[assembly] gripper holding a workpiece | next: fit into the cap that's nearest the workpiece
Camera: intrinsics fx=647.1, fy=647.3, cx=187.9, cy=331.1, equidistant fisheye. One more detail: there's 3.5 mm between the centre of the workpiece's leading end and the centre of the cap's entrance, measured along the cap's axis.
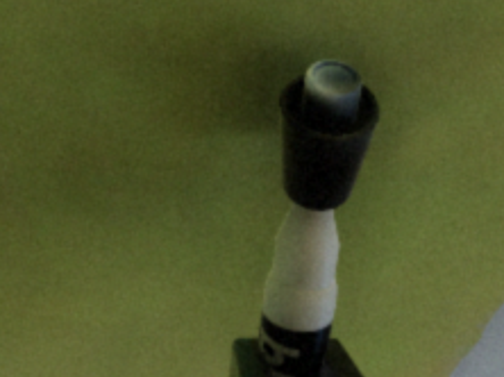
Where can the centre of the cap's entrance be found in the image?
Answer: [317, 182]

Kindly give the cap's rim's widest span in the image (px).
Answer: 68

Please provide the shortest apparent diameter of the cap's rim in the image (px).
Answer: 51

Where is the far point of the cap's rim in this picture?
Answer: [321, 158]

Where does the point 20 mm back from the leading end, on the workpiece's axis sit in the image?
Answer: [302, 279]

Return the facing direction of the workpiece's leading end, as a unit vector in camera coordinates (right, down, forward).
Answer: [0.03, -0.81, -0.59]

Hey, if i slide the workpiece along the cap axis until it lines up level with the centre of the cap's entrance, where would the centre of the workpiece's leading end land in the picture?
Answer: [314, 190]

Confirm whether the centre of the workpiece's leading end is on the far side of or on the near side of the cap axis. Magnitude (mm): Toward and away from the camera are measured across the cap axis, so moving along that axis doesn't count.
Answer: 2 mm to the near side

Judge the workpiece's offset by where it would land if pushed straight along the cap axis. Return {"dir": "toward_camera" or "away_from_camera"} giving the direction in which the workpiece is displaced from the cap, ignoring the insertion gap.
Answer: {"dir": "toward_camera"}

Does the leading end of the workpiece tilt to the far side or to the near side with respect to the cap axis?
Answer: Far side
